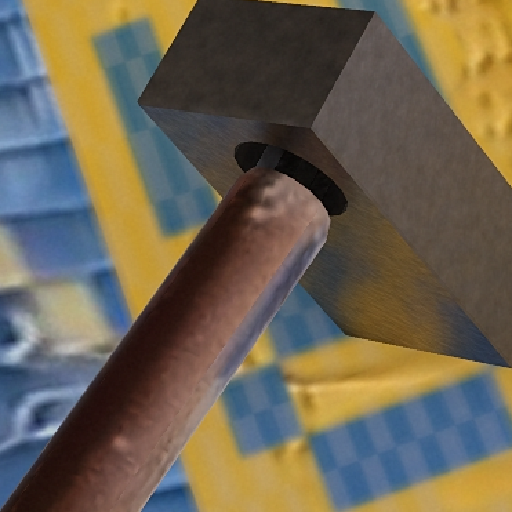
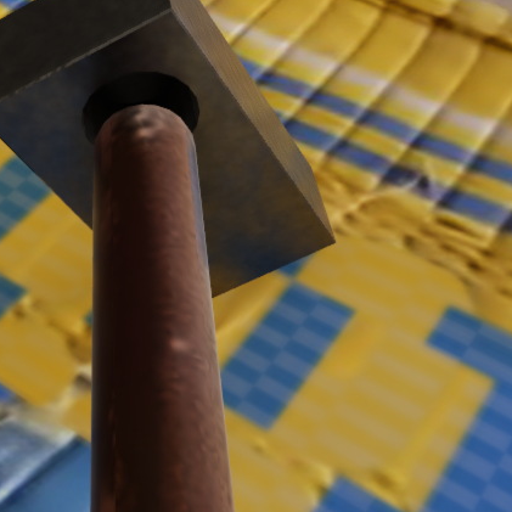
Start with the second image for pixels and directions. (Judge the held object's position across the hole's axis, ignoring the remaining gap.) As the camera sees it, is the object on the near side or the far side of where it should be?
the far side
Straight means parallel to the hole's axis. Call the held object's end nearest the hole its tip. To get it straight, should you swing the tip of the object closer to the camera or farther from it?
closer
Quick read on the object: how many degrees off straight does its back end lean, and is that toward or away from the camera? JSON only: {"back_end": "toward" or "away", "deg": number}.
{"back_end": "toward", "deg": 4}
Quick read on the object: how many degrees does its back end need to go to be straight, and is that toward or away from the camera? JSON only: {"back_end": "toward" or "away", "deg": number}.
{"back_end": "away", "deg": 4}
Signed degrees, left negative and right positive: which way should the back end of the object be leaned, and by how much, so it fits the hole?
+4°
